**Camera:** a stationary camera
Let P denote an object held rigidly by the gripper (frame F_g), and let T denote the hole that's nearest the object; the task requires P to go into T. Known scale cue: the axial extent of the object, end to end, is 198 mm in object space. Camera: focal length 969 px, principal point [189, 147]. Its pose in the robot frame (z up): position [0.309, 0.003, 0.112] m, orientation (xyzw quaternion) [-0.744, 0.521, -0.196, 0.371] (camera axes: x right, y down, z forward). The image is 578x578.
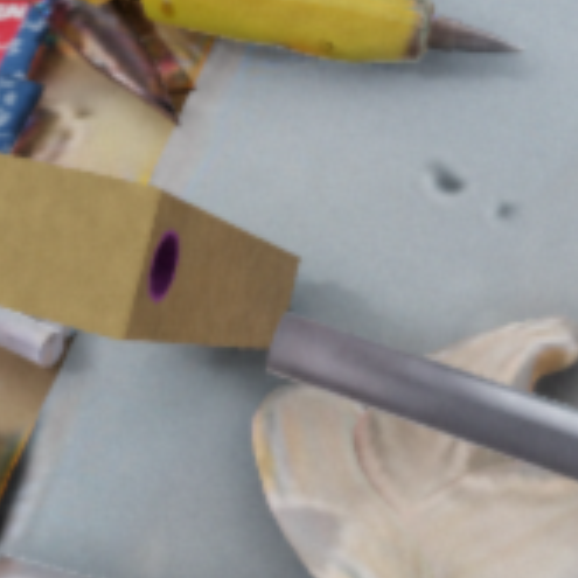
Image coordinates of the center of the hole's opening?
[164, 265]
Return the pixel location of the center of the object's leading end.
[276, 340]
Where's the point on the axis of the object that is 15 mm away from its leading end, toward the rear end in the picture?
[407, 386]
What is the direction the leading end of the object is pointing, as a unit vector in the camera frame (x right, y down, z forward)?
[-0.91, -0.26, 0.32]
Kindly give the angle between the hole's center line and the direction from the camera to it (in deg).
70°
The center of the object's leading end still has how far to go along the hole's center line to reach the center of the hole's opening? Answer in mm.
17.6 mm
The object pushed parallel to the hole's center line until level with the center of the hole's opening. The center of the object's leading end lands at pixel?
[135, 303]
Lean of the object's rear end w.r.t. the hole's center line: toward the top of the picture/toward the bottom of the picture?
down
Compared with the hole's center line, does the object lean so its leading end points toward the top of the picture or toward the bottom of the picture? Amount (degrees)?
up, 4°
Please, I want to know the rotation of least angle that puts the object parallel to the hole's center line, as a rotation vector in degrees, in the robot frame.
[-5, 0, 2]
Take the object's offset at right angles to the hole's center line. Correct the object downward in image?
No
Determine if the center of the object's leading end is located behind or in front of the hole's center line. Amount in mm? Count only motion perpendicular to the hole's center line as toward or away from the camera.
in front, 6.4 mm
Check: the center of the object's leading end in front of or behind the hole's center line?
in front
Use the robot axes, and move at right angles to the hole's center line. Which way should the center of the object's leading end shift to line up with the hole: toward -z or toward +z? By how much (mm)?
-z, 1.9 mm
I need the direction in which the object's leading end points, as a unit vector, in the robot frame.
[0.03, 1.00, 0.08]
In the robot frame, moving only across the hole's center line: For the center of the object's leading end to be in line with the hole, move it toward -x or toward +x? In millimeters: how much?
+x, 8.1 mm
